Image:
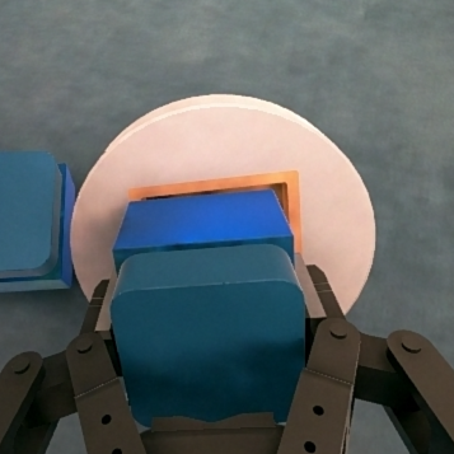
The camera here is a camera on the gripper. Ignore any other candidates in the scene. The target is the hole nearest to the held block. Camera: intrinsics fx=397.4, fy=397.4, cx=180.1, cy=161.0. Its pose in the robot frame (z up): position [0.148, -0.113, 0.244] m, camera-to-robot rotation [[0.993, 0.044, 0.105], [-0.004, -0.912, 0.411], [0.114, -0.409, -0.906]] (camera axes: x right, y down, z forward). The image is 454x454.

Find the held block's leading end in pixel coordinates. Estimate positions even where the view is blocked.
[206, 257]

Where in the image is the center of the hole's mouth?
[220, 253]

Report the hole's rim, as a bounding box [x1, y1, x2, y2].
[140, 181, 293, 316]

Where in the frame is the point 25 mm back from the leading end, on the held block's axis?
[208, 293]

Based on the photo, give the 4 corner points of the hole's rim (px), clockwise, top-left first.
[140, 197], [287, 181], [293, 304], [161, 316]

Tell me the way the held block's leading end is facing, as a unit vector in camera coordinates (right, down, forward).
[0.03, -0.35, 0.94]

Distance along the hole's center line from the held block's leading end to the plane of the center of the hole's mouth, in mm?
1.8 mm

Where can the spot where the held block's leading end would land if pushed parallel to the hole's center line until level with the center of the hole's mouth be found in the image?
[206, 255]

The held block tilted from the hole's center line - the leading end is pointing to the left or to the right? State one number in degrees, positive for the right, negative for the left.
0

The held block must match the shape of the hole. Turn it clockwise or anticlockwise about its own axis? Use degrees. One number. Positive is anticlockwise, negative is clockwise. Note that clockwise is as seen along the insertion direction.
1

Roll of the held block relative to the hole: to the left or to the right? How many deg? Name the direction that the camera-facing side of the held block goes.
1° right

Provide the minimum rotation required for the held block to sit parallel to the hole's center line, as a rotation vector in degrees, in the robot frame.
[-1, 0, 0]

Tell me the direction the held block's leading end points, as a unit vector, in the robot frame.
[0.12, 0.70, -0.70]

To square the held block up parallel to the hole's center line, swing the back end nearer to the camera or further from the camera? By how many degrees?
1° nearer

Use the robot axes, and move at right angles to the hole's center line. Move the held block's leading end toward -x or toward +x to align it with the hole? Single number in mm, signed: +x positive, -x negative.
6.1

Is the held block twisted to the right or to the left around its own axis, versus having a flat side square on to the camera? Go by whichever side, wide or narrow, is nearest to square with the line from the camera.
Left
